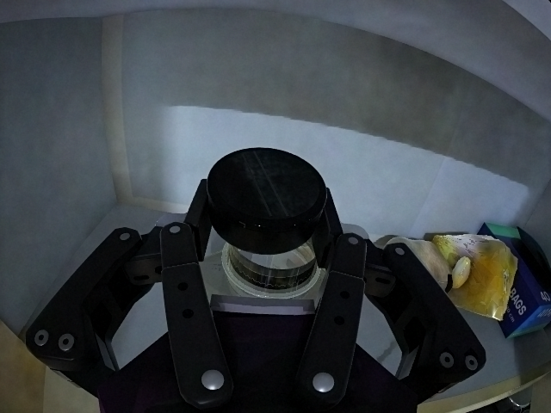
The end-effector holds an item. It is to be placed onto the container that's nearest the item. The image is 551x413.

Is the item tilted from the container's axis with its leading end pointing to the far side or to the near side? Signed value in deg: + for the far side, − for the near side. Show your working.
If it were straight, the item would be seen about 55° from end-on
It's seen about 44° from end-on
Its top leans 55 - 44 = 11° to the near side, so its leading end points to the far side
Answer: 11
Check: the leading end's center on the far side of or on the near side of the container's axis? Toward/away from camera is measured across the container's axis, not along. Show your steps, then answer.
Leading end at [263, 209], container at [276, 235]
Gap along the axis ≈ 12.7 mm
Pushed straight on, it lands at [260, 228]
Its miss has a component of 4.3 px to the far side
Scale that way ≈ 1.22 px/mm
Offset = 4.3 / 1.22 = 3.5 mm
Answer: far side
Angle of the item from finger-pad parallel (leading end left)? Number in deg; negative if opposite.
2
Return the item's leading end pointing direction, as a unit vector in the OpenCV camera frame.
[-0.14, 0.69, 0.71]
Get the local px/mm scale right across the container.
1.9
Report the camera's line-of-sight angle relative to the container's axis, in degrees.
50°
